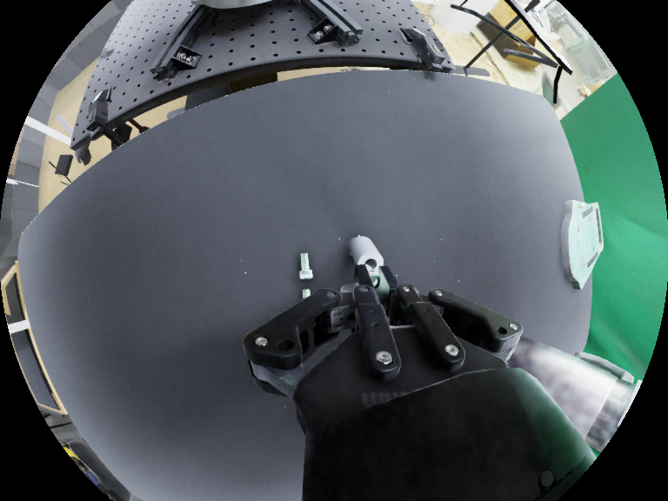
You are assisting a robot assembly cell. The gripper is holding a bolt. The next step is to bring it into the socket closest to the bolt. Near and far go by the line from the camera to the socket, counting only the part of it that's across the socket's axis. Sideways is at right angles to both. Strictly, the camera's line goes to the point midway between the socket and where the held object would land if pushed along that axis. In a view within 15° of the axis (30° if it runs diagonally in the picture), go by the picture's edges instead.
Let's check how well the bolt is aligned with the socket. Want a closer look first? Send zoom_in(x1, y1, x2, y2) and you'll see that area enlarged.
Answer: zoom_in(310, 210, 410, 310)
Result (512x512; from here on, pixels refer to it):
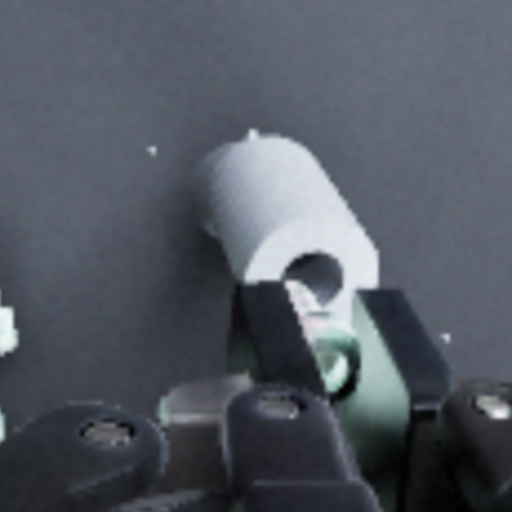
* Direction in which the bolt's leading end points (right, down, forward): [-0.08, -0.32, 0.94]
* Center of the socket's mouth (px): [312, 281]
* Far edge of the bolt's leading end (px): [298, 322]
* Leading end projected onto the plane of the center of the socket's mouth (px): [284, 293]
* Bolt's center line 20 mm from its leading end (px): [318, 359]
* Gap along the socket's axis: 3.3 mm
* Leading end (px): [288, 303]
